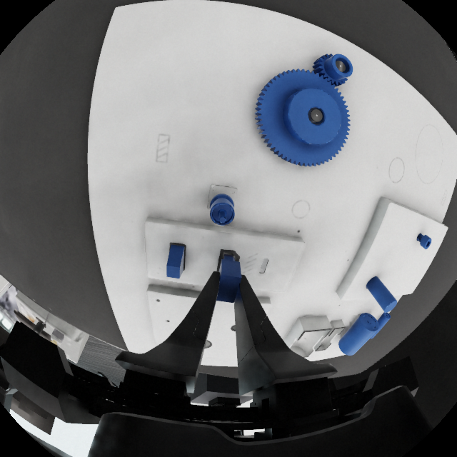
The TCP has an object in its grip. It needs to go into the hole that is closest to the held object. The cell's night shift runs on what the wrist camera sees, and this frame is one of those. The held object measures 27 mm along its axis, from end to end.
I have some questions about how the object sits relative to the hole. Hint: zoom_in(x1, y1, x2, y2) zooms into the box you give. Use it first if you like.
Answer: zoom_in(180, 210, 280, 310)
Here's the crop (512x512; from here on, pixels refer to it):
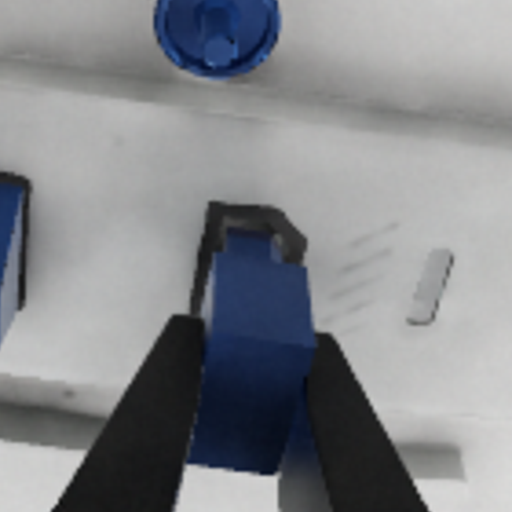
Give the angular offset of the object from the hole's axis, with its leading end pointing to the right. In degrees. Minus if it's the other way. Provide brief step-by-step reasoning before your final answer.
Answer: Leading end at [243, 281]
20 mm back along its center line: [245, 371]
If it were straight, that would be at [249, 378]
The difference has a component of 4.3 px to the left
At about 8.17 px/mm, that's 4.3 / 8.17 = 0.5 mm
Its back end leans asin(0.5 / 20) = 1° that way, so its leading end points to the right
Answer: +1
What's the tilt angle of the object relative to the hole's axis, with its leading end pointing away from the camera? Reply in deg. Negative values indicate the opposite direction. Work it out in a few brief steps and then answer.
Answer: If it were straight, the object would be seen about 37° from end-on
It's seen about 34° from end-on
Its back end leans 37 - 34 = 3° nearer to the camera, so its leading end points further from the camera
Answer: +3
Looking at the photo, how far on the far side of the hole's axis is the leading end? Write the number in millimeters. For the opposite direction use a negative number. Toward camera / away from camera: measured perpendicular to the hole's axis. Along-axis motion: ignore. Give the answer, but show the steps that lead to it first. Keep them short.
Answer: Leading end at [243, 281], hole at [247, 274]
Gap along the axis ≈ 3.6 mm
Pushed straight in, it lands at [242, 265]
Its miss has a component of 8.7 px nearer to the camera
Scale that way ≈ 5.63 px/mm
Offset = 8.7 / 5.63 = 1.5 mm
Answer: -1.5
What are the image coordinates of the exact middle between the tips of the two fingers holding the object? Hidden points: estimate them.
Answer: [237, 347]
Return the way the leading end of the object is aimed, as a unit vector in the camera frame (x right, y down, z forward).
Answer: [-0.01, -0.40, 0.92]
